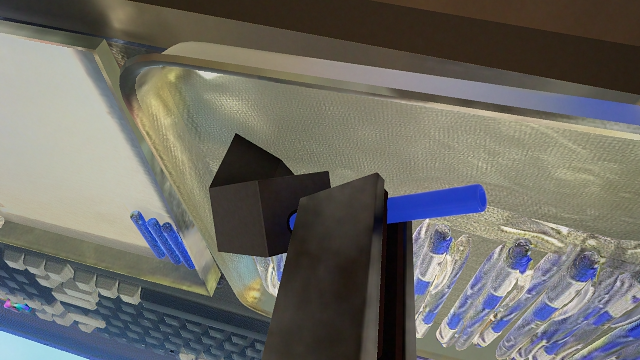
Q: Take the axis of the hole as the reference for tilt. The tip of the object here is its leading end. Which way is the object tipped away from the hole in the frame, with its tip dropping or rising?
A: dropping
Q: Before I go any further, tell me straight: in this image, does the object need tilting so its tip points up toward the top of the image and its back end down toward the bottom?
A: Yes
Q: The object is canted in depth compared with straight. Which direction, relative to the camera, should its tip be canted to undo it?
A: Away from the camera
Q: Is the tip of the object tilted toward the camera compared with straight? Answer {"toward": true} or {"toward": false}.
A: {"toward": true}
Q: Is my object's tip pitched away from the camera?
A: No.
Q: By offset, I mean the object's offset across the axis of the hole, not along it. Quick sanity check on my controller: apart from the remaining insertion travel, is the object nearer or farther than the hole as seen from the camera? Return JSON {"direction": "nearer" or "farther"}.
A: {"direction": "nearer"}
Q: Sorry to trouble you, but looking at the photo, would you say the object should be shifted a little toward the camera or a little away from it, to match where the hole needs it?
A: away
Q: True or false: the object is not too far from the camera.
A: True
